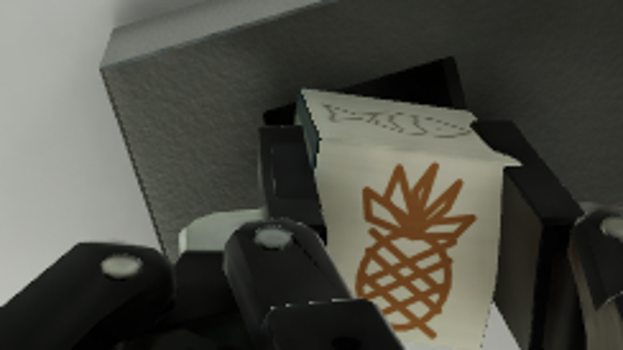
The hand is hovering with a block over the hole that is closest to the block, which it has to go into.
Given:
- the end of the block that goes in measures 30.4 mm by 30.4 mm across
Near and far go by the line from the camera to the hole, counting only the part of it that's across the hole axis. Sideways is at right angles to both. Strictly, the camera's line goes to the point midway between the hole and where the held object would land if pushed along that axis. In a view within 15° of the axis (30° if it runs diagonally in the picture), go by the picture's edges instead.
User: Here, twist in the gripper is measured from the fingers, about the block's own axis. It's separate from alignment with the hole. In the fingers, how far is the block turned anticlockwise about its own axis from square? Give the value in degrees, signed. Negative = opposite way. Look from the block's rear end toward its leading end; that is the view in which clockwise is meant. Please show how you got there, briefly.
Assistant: Across its leading end, its midline runs from (284, 171) to (454, 193)
Square in the fingers, that would run from (283, 182) to (455, 182)
So it's rolled about 8° clockwise
=> -8

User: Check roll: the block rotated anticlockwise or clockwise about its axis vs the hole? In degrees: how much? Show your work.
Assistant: Across its leading end, its midline runs from (284, 171) to (454, 193)
Matched to the hole, that would run from (286, 207) to (453, 157)
So it's rolled about 25° clockwise
=> 25° clockwise

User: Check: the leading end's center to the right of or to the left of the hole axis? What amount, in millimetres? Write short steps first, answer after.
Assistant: Leading end at (370, 182), hole at (381, 175)
Gap along the axis ≈ 1.1 mm
Pushed straight in, it lands at (369, 180)
Its miss has a component of 13.8 px to the left
Scale that way ≈ 5.72 px/mm
Offset = 13.8 / 5.72 = 2.4 mm
=> 2.4 mm left

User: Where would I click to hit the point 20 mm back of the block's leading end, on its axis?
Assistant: (390, 222)

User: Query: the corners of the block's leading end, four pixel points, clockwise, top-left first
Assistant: (298, 86), (471, 110), (437, 272), (270, 252)

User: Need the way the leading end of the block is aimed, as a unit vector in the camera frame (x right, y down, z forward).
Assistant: [-0.06, -0.26, 0.96]

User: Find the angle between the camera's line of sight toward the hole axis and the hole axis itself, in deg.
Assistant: 21

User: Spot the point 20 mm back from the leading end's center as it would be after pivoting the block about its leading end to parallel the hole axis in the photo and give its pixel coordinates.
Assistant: (390, 224)
